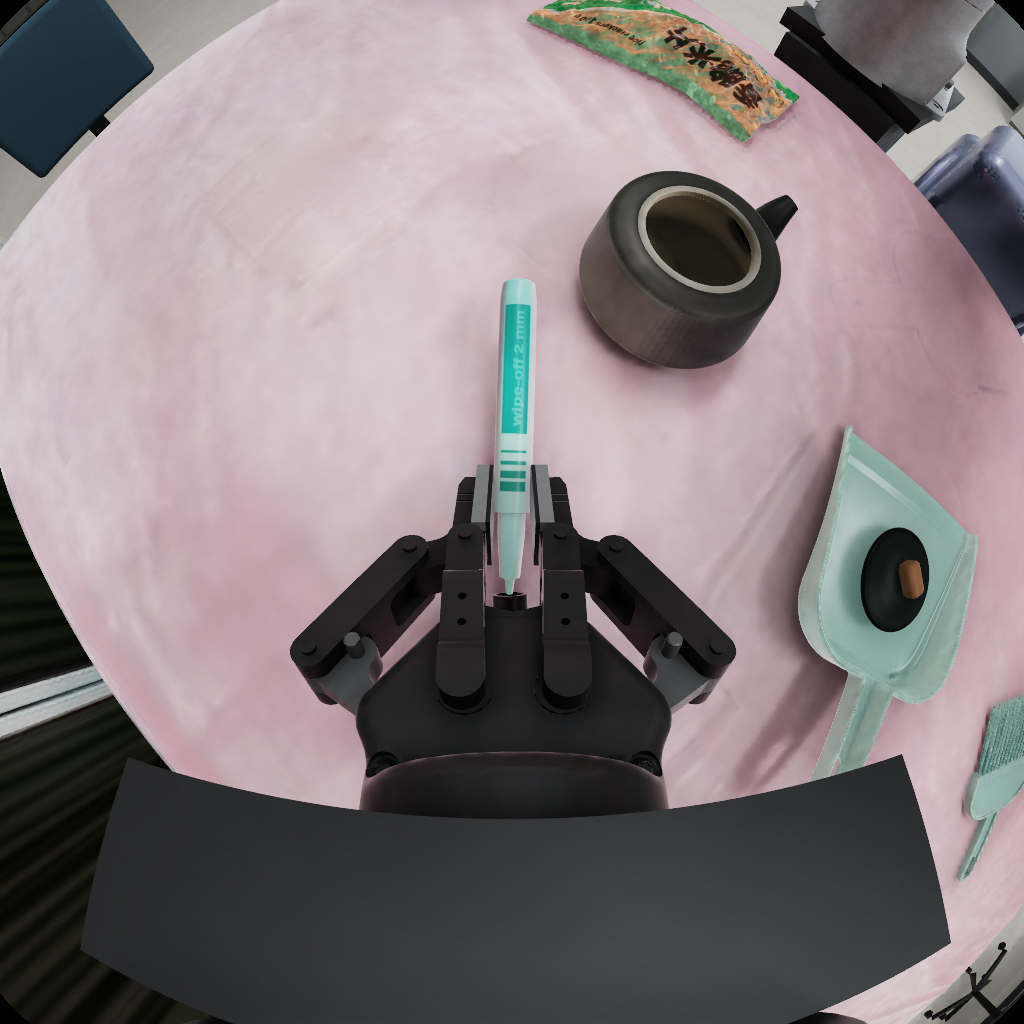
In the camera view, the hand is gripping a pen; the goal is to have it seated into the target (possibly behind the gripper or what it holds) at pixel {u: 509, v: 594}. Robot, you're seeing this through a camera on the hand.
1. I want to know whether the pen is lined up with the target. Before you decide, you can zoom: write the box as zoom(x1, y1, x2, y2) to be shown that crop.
zoom(460, 500, 570, 610)
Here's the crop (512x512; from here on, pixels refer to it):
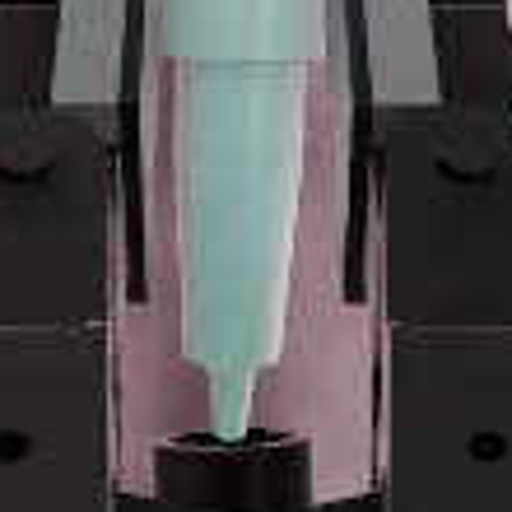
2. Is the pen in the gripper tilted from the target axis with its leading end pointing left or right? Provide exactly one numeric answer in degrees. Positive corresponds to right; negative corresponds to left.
-4
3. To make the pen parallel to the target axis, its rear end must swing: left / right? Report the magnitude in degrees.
4° left
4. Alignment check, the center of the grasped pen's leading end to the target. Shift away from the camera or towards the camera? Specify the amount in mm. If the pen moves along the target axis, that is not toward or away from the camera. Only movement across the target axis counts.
Hard to tell from this view: somewhere between 2 mm towards and 13 mm away. A closer look or another angle would help.
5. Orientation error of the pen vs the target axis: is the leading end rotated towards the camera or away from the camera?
Away
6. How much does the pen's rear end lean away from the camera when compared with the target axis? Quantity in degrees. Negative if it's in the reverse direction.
-8
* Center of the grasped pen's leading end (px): (229, 439)
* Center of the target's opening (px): (230, 438)
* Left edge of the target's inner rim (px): (168, 440)
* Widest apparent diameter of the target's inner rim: 123 px
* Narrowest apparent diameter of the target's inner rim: 17 px
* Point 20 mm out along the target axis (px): (223, 236)
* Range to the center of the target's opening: 22.3 cm
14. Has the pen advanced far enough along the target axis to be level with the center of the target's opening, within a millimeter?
Yes
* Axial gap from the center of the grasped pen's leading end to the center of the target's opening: 1 mm
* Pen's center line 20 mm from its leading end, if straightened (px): (221, 230)
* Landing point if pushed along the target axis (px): (229, 448)
